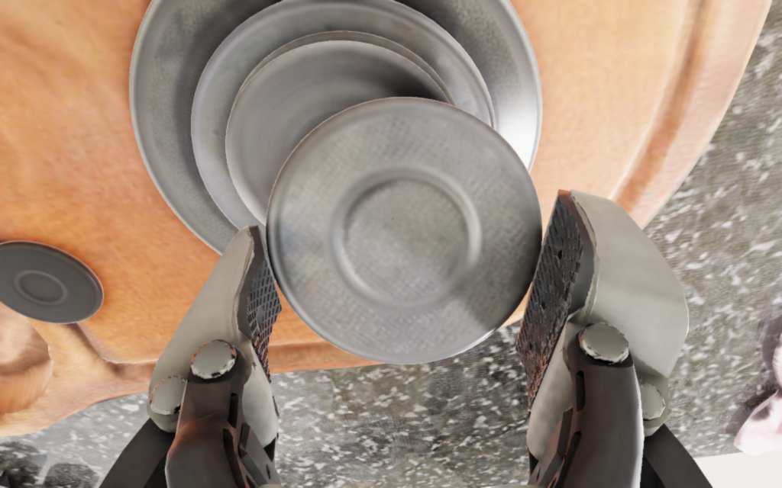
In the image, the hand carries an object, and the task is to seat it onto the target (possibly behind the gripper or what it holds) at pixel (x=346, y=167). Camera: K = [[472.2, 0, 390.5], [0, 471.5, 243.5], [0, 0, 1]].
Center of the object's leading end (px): (402, 239)
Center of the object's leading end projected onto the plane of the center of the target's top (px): (396, 182)
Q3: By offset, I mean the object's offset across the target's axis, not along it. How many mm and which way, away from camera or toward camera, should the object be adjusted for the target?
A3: 5.9 mm toward the camera.
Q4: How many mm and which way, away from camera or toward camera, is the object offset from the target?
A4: 5.9 mm away from the camera.
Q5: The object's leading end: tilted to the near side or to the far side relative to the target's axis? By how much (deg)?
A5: Far side, 22°
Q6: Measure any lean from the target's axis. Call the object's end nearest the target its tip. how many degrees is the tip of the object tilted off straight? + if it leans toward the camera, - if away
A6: -22°
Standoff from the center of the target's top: 30.7 mm
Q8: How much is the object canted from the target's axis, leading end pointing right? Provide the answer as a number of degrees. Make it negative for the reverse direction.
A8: 4
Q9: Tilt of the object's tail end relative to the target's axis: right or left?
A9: Left
